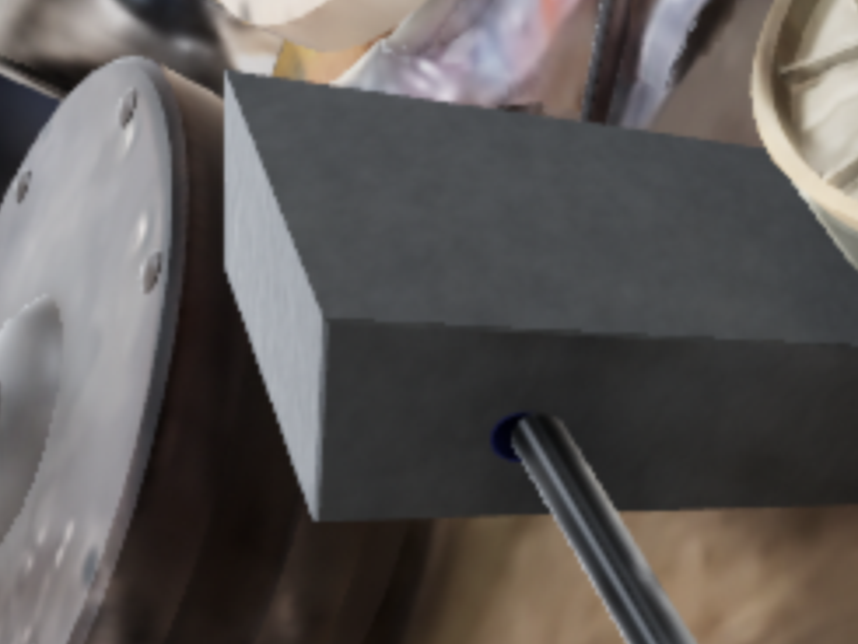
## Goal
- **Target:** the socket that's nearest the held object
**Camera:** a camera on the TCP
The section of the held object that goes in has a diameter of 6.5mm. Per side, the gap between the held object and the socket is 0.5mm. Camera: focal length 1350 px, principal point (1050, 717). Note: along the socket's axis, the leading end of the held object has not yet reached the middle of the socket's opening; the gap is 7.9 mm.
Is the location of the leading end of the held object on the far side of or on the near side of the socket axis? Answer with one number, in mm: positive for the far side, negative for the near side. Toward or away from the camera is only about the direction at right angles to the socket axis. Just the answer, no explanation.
-7
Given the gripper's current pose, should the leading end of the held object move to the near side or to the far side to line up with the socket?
Far side
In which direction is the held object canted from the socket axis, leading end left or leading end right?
Left
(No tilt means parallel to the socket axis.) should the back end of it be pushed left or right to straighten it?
left
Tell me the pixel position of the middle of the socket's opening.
(522, 437)
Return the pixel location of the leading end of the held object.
(535, 430)
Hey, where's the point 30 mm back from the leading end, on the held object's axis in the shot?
(629, 588)
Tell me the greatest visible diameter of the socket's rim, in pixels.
59 px
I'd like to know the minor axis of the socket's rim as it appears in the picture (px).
45 px
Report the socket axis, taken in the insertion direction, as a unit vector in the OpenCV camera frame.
[-0.49, -0.72, 0.49]
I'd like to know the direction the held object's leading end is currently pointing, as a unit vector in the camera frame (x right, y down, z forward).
[-0.54, -0.71, 0.46]
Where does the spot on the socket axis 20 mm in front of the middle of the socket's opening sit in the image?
(570, 536)
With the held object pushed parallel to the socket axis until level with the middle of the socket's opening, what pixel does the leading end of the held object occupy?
(516, 392)
